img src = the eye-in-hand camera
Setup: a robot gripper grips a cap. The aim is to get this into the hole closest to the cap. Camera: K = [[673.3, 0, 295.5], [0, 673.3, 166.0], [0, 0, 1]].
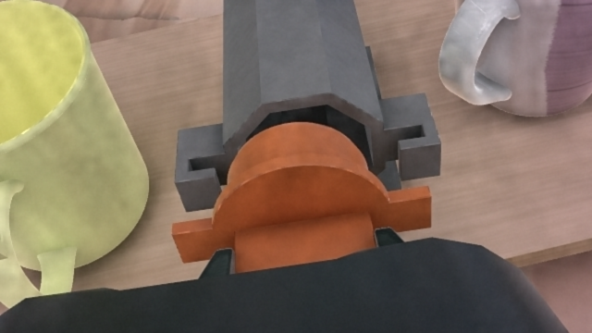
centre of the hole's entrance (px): [307, 157]
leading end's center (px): [297, 171]
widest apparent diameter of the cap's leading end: 132 px
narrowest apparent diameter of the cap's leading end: 95 px
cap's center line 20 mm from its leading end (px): [302, 225]
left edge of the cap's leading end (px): [231, 179]
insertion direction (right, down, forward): [-0.07, -0.71, 0.70]
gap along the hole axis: 1.6 cm
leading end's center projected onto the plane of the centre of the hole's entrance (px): [293, 132]
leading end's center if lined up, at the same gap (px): [311, 197]
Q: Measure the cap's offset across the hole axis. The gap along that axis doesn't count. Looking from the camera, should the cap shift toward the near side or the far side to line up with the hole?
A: Far side
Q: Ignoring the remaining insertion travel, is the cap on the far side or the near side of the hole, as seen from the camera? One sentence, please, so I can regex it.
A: It is on the near side.
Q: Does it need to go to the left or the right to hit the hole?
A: right
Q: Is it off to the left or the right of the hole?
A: left
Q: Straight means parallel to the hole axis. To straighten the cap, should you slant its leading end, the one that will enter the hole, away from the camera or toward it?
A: toward
